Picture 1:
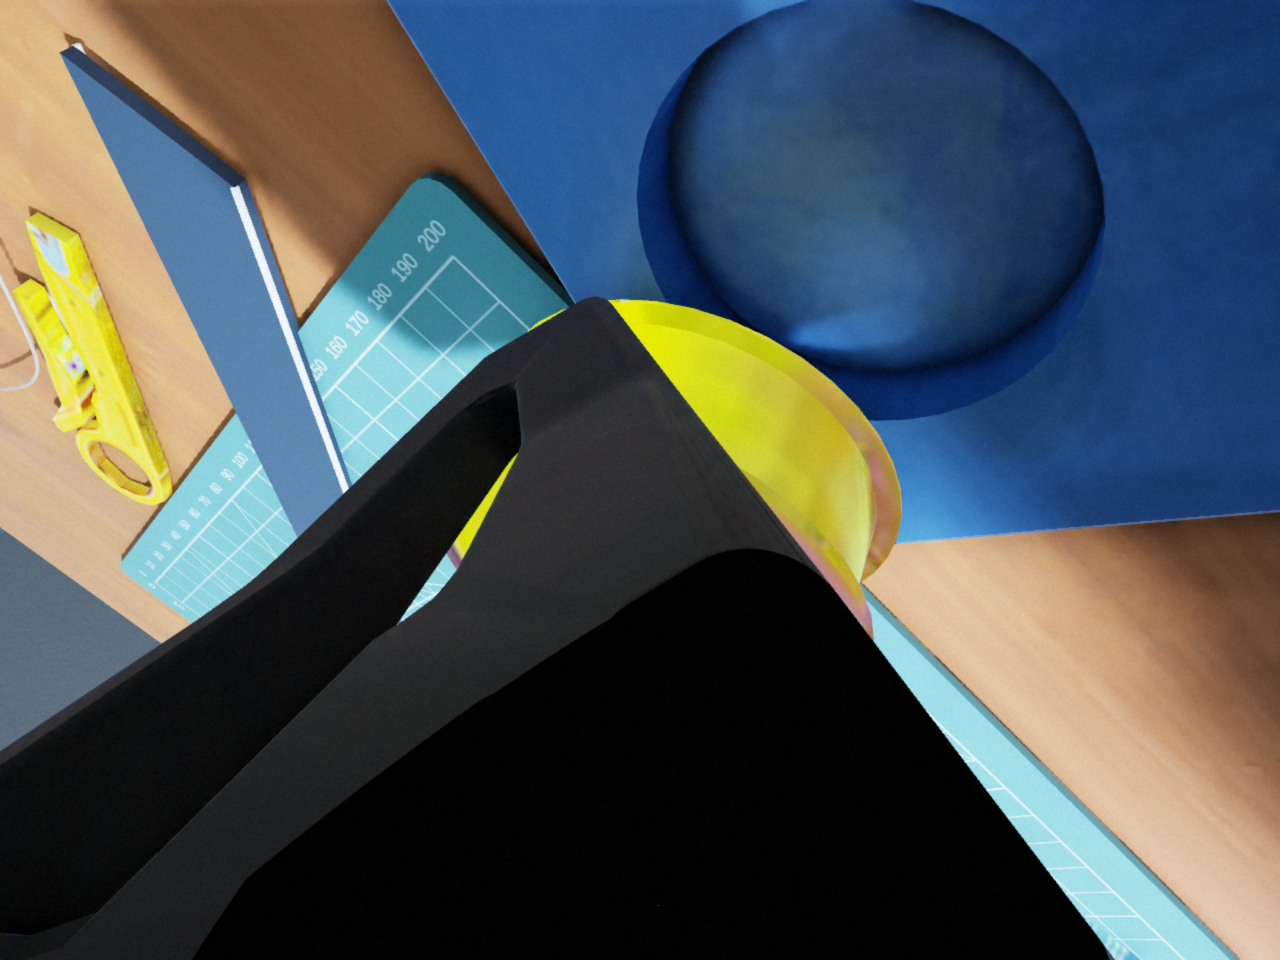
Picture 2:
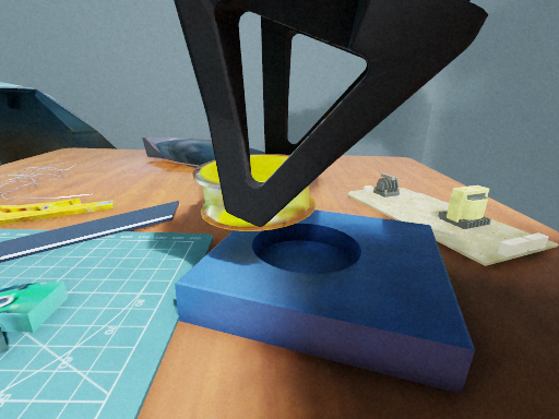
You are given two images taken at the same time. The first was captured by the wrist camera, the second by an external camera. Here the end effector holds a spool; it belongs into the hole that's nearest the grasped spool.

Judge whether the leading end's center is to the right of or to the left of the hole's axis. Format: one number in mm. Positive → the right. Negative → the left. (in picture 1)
-4.9
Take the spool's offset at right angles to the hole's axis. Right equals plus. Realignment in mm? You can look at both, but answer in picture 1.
4.9 mm
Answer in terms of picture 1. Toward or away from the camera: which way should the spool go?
Toward the camera
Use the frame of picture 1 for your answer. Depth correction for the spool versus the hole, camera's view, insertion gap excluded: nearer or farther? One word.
nearer
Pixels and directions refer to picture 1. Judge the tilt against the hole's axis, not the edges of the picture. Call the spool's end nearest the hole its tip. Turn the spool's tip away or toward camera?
away
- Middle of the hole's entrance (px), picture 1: (849,241)
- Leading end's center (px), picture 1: (688,471)
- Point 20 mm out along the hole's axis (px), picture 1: (801,346)
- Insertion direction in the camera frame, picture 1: [0.38, -0.67, 0.64]
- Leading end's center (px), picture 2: (258,205)
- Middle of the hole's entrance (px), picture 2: (306,244)
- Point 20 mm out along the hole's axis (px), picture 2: (308,204)
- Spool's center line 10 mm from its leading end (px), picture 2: (256,183)
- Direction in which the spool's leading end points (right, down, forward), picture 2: [0.04, 0.92, 0.39]
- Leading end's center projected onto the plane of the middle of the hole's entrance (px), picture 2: (258,249)
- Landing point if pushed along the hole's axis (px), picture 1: (744,362)
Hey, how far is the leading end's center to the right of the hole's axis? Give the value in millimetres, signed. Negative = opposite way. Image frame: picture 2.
-22.0
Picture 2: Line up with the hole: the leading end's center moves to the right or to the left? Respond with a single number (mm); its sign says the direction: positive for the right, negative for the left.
22.0
